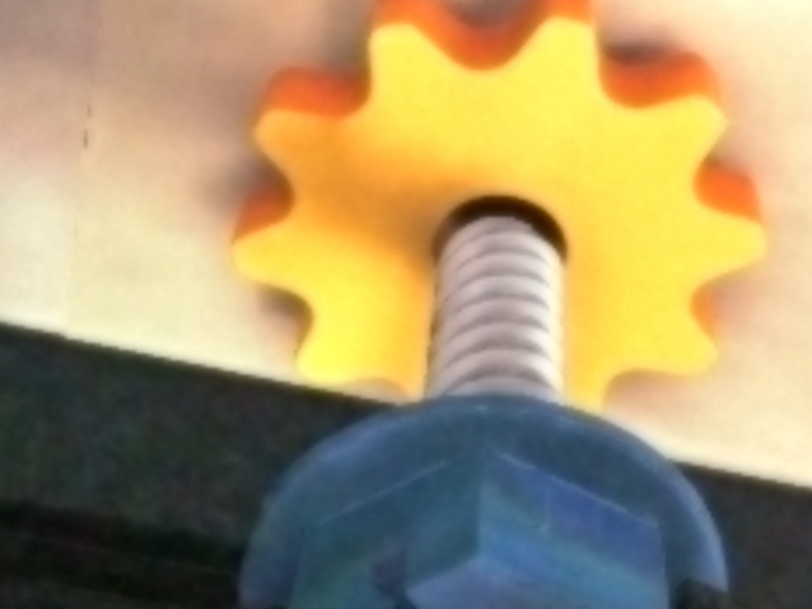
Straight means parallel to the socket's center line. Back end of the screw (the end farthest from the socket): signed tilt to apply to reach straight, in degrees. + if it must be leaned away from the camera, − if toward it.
5°
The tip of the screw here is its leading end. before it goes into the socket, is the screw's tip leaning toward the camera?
no
